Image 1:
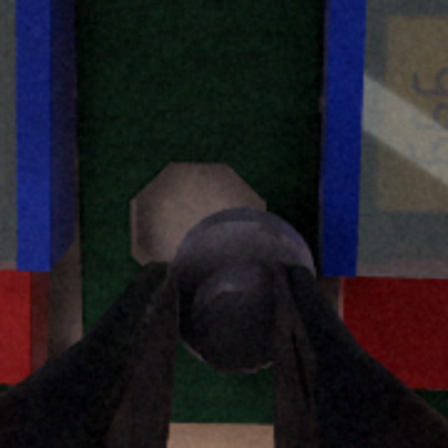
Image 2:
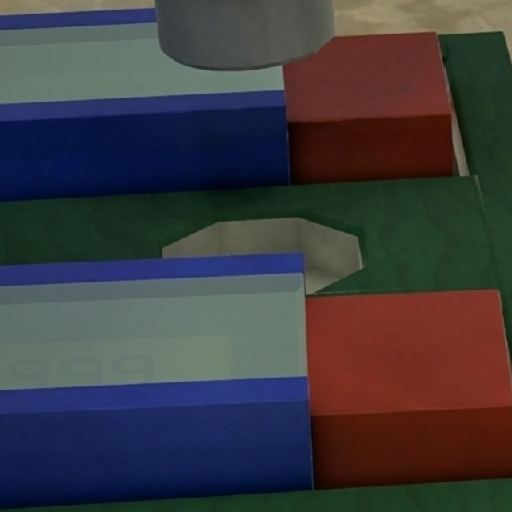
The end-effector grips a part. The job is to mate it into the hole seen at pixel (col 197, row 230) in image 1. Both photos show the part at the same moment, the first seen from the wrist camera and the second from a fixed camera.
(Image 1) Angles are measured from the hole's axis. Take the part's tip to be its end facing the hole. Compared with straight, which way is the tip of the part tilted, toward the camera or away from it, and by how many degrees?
Away from the camera, 2.9°

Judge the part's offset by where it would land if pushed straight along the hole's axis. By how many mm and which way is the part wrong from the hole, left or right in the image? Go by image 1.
11 mm right

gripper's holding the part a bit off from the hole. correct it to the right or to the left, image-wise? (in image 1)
to the left

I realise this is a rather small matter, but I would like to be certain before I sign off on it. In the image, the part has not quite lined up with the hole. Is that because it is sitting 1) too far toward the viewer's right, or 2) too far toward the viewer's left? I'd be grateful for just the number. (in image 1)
1

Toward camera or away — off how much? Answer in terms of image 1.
3 mm toward the camera.

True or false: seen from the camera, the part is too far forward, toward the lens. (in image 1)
True

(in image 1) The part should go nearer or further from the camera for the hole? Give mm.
Further, 3 mm.
